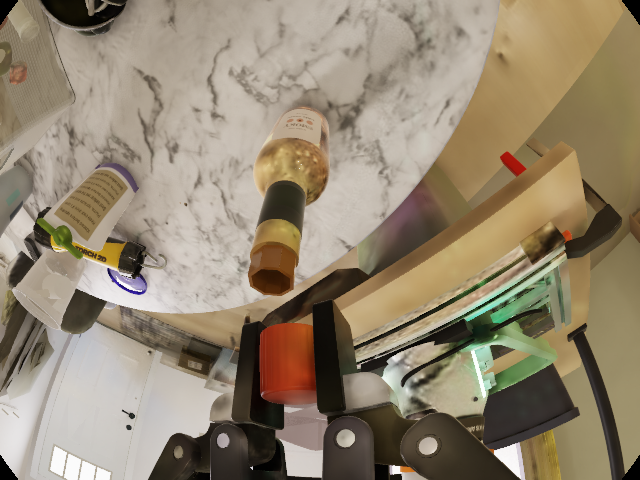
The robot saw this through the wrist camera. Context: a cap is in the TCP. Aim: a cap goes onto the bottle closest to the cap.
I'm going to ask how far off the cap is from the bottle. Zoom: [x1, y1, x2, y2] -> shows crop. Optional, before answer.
[160, 190, 400, 430]
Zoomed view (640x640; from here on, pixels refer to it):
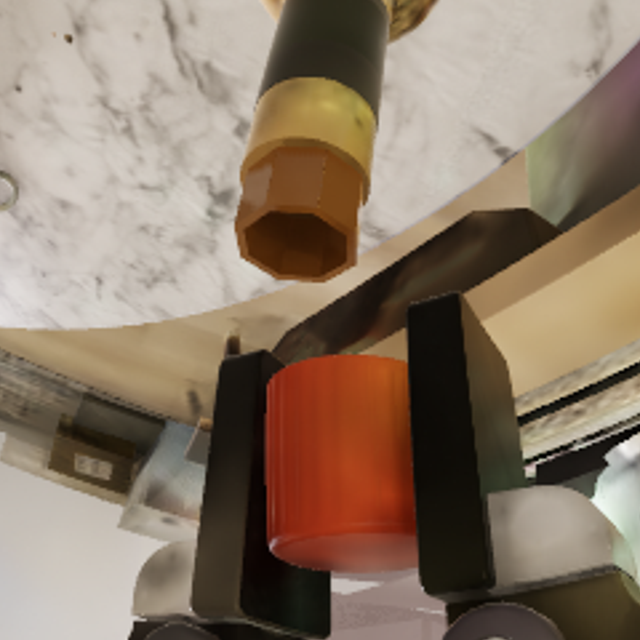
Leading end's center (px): (357, 395)
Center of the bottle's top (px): (297, 246)
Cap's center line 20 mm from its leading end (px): (357, 543)
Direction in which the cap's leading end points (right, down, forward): [-0.05, -0.67, 0.74]
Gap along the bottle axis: 21.5 mm
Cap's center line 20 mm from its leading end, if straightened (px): (347, 543)
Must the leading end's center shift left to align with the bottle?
Yes
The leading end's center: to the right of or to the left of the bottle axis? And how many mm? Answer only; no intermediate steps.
Right, 10.5 mm
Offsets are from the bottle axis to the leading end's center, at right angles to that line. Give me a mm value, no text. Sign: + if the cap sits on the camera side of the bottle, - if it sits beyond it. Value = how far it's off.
-2.4
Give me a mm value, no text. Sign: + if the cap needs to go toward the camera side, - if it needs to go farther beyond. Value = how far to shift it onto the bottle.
2.4
